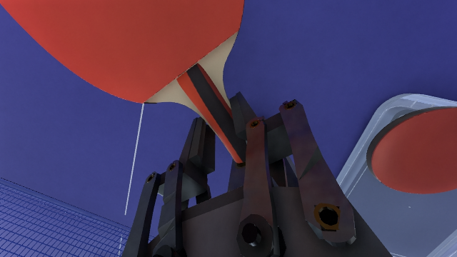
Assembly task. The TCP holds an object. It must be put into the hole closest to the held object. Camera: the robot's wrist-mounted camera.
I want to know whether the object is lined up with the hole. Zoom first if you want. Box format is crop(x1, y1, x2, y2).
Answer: crop(160, 40, 330, 210)
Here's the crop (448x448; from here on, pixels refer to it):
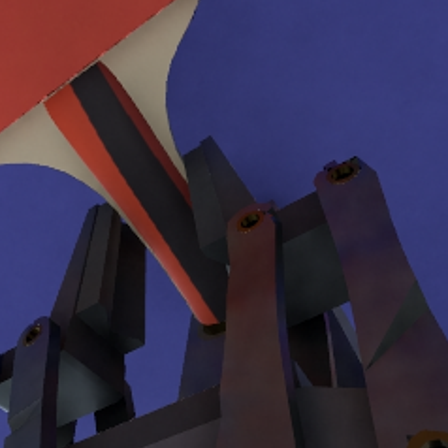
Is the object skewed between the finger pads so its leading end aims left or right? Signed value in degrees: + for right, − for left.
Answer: 1
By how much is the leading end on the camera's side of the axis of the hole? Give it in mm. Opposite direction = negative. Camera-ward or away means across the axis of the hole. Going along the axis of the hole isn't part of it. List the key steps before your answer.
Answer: Leading end at (231, 298), hole at (237, 307)
Gap along the axis ≈ 4.8 mm
Pushed straight in, it lands at (237, 306)
Its miss has a component of 0.4 px farther from the camera
Scale that way ≈ 1.02 px/mm
Offset = 0.4 / 1.02 = 0.4 mm
Final answer: -0.4
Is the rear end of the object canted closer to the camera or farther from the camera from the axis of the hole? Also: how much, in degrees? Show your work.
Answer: If it were straight, the object would be seen about 66° from end-on
It's seen about 53° from end-on
Its rear end leans 66 - 53 = 13° closer to the camera, so its leading end points farther from the camera
Final answer: Closer, 13°
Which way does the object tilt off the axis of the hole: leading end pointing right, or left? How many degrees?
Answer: Left, 1°
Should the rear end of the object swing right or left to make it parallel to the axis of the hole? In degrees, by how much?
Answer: Left, 1°
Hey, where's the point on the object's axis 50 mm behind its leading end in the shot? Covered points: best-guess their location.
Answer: (166, 209)
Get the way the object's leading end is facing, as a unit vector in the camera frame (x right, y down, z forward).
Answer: [0.54, 0.73, 0.41]
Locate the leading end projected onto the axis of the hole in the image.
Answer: (231, 298)
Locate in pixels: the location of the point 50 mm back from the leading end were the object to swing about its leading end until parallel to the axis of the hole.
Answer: (160, 205)
